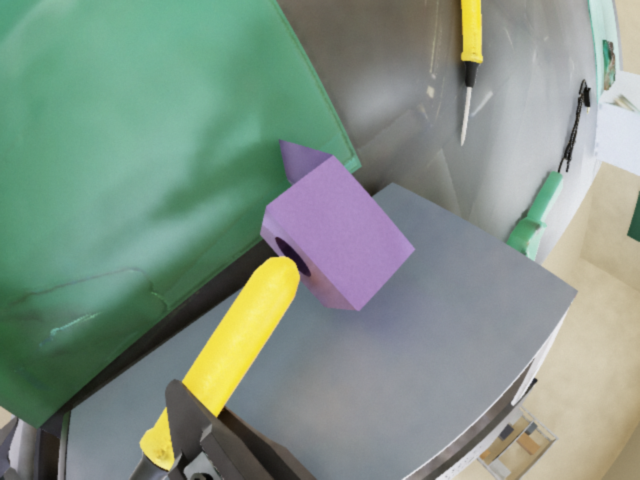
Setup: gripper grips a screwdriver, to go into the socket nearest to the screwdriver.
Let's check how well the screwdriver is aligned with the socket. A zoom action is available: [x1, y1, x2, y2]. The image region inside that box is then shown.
[140, 190, 360, 410]
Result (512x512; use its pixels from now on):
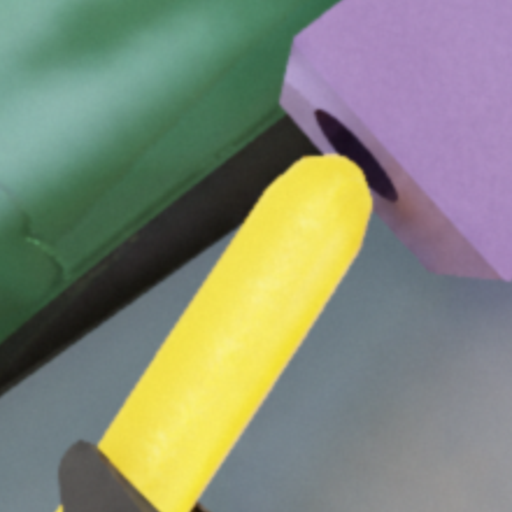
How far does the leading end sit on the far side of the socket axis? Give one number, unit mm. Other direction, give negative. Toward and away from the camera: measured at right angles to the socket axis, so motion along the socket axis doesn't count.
-0.1
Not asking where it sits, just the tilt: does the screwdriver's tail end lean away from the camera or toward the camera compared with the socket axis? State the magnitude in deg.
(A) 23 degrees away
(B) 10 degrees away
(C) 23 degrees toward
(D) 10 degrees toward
D
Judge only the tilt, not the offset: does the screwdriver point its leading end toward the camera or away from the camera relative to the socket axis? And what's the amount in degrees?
away, 10 degrees
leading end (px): [347, 166]
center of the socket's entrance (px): [355, 156]
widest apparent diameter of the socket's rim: 123 px
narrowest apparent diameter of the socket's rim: 26 px
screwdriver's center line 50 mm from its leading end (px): [183, 407]
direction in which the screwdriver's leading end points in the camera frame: [0.49, -0.74, 0.46]
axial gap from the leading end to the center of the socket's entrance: 2.3 mm
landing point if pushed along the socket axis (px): [357, 158]
